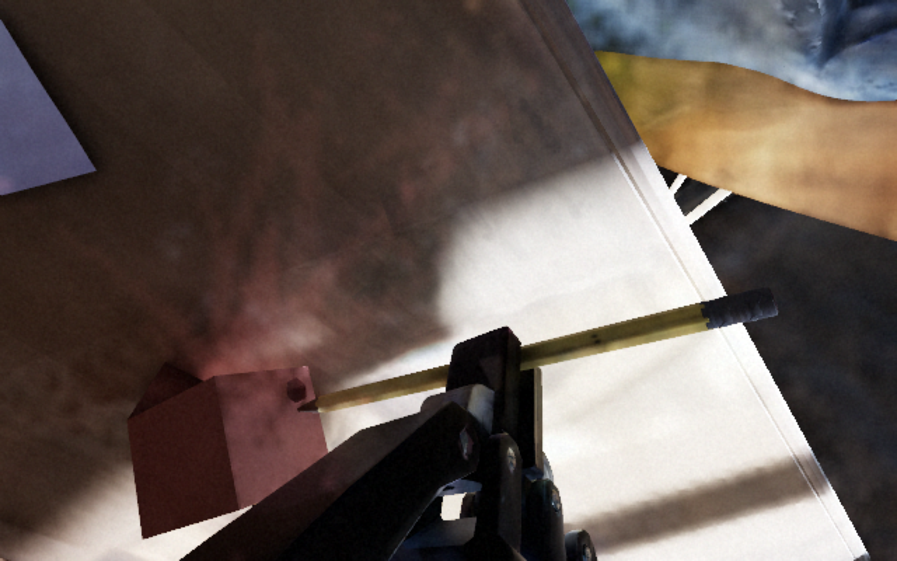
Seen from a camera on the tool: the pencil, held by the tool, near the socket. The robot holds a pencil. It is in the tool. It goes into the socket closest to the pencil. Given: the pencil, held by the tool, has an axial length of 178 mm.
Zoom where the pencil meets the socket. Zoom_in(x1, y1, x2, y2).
zoom_in(260, 320, 410, 470)
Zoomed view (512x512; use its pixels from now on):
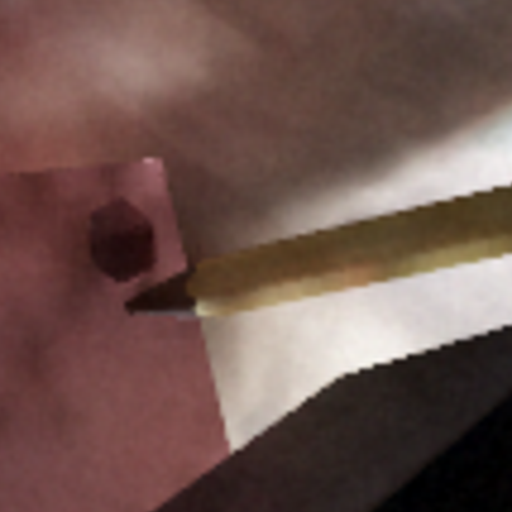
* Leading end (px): (129, 307)
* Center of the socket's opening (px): (122, 241)
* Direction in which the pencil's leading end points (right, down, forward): [-0.81, 0.29, 0.51]
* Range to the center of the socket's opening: 22.1 cm
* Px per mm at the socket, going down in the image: 7.6
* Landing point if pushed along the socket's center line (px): (120, 310)

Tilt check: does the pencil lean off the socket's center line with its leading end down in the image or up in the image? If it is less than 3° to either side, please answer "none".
Up

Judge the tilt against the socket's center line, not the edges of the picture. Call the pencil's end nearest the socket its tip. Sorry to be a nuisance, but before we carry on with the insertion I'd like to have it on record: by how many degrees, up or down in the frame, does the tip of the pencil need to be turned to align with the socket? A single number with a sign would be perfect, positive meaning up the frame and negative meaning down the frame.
-6°

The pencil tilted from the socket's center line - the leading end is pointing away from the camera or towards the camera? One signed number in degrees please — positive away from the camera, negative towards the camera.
7

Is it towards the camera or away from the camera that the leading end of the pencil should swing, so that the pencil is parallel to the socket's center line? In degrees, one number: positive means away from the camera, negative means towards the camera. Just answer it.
-7

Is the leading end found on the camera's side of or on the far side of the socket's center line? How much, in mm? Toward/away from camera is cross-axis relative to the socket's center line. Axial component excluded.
Camera's side, 4.4 mm

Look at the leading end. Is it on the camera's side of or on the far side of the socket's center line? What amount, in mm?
Camera's side, 4.4 mm
